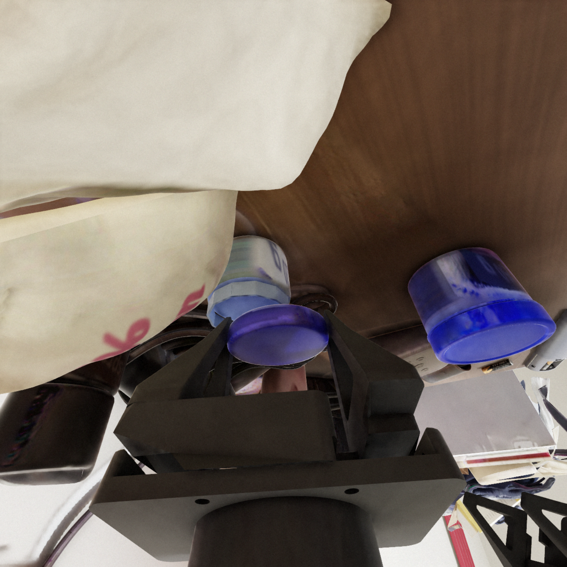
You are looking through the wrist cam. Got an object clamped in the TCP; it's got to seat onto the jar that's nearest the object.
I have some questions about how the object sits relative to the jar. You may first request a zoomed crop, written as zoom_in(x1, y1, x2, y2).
zoom_in(150, 170, 370, 390)
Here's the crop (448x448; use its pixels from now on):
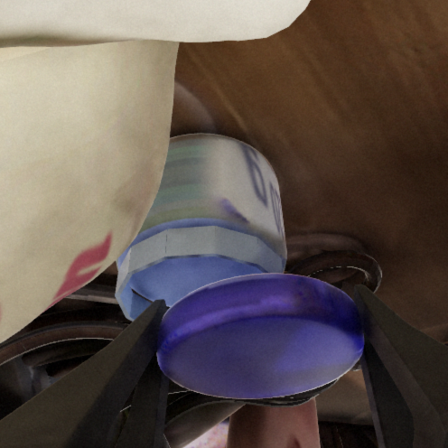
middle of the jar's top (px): (202, 301)
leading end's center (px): (261, 322)
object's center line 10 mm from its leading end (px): (263, 353)
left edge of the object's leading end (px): (164, 325)
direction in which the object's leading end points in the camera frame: [-0.06, -0.78, 0.62]
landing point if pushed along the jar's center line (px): (260, 292)

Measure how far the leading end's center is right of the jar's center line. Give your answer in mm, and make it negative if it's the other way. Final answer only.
18.3

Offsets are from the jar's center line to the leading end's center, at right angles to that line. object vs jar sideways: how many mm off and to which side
18.3 mm, right

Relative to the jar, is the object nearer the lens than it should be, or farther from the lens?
Nearer
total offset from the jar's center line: 19.0 mm
